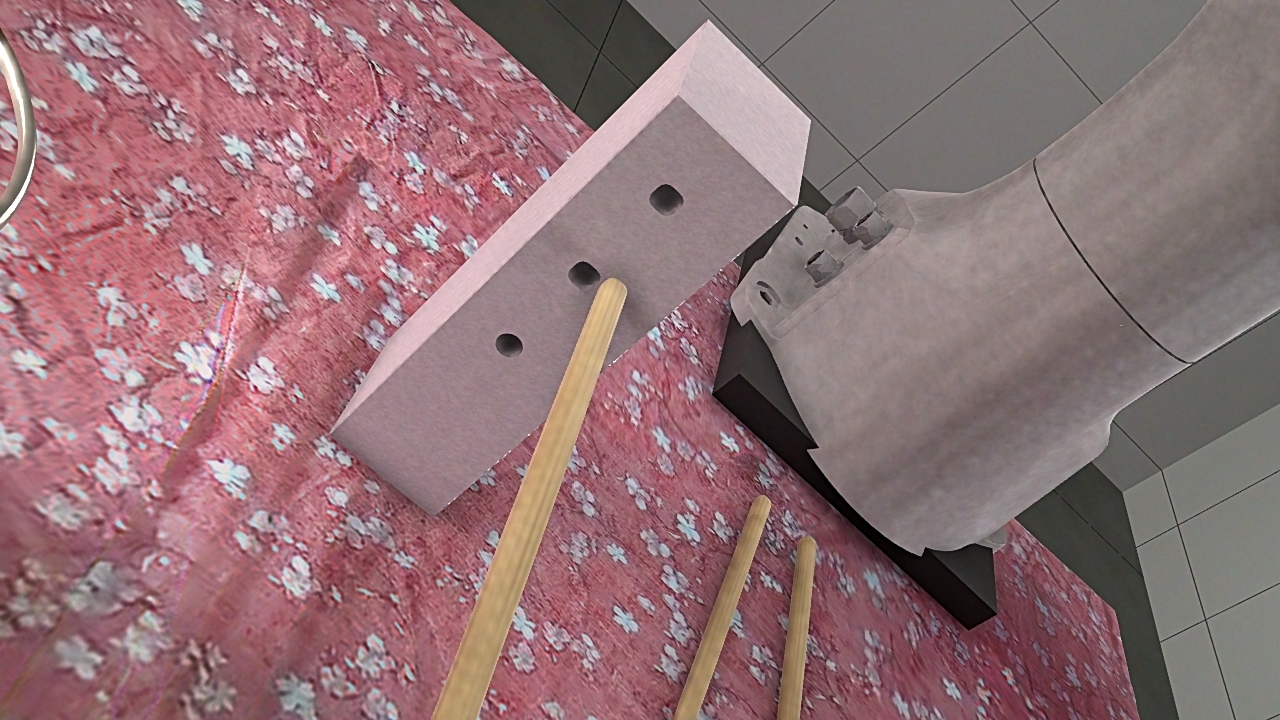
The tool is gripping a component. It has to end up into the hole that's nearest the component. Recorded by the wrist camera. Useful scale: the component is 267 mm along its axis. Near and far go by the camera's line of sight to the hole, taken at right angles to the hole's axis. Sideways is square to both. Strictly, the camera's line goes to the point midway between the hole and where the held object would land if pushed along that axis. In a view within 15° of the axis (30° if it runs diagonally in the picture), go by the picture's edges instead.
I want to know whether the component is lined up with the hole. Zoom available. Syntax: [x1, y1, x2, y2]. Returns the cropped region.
[520, 220, 680, 380]
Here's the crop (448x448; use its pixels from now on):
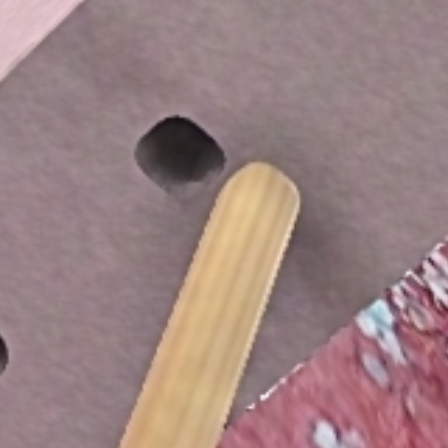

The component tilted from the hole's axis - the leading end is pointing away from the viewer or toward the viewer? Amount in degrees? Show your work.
Leading end at (264, 187)
30 mm back along its center line: (203, 350)
If it were straight, that would be at (200, 353)
The difference has a component of 3.9 px toward the viewer
At about 9.66 px/mm, that's 3.9 / 9.66 = 0.4 mm
Its back end leans asin(0.4 / 30) = 1° that way, so its leading end points away from the viewer
So: away, 1 degree

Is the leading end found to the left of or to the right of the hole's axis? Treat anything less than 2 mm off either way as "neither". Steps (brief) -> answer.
Leading end at (264, 187), hole at (179, 157)
Gap along the axis ≈ 4.0 mm
Pushed straight in, it lands at (272, 166)
Its miss has a component of 89.5 px to the right
Scale that way ≈ 10.64 px/mm
Offset = 89.5 / 10.64 = 8.4 mm
So: right

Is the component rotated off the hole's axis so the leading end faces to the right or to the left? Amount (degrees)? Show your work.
Leading end at (264, 187)
30 mm back along its center line: (203, 350)
If it were straight, that would be at (200, 353)
The difference has a component of 1.9 px to the right
At about 11.61 px/mm, that's 1.9 / 11.61 = 0.2 mm
Its back end leans asin(0.2 / 30) = 0° that way
So: 0 degrees
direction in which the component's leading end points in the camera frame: [0.16, -0.52, 0.84]
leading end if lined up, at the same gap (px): (171, 177)
